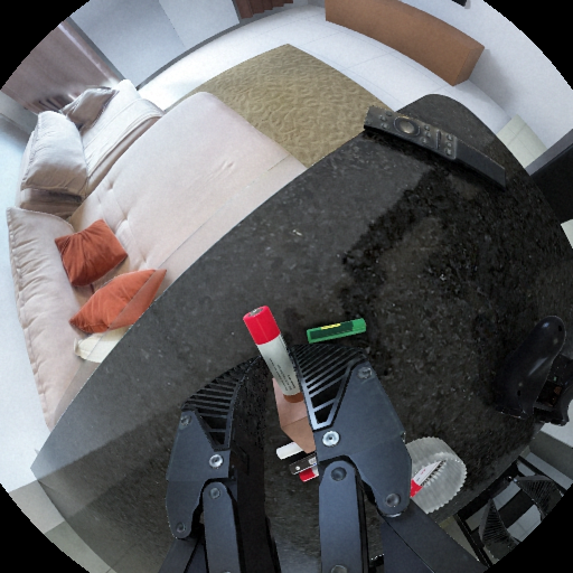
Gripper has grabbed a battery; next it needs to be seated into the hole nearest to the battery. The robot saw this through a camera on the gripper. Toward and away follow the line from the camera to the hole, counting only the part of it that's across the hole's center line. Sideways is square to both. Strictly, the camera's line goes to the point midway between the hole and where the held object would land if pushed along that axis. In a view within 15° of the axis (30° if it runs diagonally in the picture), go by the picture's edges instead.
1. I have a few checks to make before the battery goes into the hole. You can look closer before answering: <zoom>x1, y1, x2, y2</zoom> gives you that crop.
<zoom>220, 290, 360, 430</zoom>
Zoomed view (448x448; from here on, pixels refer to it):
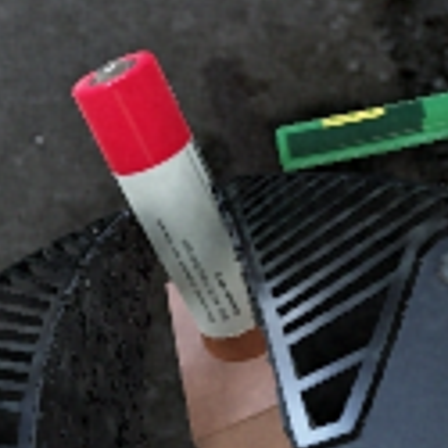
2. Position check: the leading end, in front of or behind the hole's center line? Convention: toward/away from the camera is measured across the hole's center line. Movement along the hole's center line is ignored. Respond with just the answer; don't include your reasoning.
behind
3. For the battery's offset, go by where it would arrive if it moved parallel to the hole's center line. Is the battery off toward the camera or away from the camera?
away from the camera
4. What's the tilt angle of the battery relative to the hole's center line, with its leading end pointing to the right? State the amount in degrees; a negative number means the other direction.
-6
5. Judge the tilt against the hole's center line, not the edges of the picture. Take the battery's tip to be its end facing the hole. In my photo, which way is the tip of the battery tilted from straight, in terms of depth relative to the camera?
Toward the camera
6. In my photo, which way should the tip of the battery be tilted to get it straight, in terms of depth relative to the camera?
Away from the camera
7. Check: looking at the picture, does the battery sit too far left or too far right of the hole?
Too far left
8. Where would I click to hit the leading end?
[235, 312]
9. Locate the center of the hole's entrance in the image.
[251, 317]
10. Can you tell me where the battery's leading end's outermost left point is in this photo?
[200, 331]
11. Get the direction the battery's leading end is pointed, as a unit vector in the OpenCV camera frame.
[0.40, 0.90, 0.18]
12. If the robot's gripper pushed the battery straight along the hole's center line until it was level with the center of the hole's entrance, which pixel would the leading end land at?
[239, 318]
